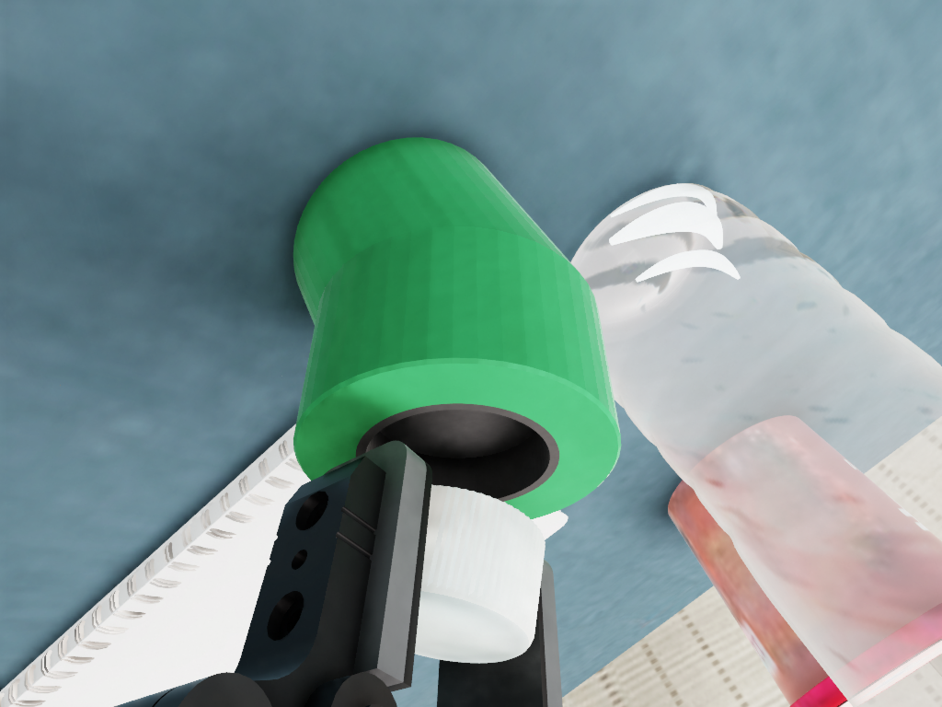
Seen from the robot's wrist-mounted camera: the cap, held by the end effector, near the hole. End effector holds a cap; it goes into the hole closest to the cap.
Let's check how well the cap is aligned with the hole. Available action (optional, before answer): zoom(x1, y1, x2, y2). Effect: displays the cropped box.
zoom(250, 310, 610, 670)
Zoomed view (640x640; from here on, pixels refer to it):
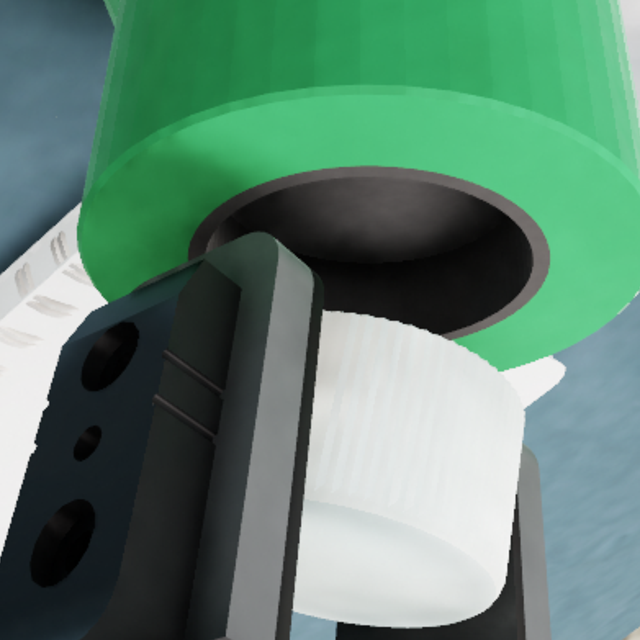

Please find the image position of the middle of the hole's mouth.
[369, 268]

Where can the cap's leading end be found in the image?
[364, 393]

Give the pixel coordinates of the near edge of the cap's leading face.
[365, 312]

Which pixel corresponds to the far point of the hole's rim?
[368, 343]

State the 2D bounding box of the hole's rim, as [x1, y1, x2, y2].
[204, 177, 533, 342]

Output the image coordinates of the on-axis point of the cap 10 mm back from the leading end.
[345, 488]

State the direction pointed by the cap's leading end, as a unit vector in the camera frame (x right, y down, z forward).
[0.17, -0.74, 0.65]

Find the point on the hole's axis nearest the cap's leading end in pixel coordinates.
[368, 378]

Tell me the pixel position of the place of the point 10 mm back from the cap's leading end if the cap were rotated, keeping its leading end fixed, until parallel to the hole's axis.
[363, 491]

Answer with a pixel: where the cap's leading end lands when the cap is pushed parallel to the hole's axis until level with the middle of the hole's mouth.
[365, 284]

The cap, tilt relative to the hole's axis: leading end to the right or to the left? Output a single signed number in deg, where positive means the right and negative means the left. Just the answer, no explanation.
10.1

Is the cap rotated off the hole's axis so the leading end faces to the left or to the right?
Right

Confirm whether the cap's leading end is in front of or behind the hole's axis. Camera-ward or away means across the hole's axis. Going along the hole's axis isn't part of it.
Behind

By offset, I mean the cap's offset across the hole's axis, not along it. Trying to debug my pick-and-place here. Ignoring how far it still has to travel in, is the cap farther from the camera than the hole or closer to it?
Farther

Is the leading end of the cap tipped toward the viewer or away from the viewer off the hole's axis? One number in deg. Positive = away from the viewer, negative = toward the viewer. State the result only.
1.8

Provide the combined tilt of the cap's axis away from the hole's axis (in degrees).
10.3
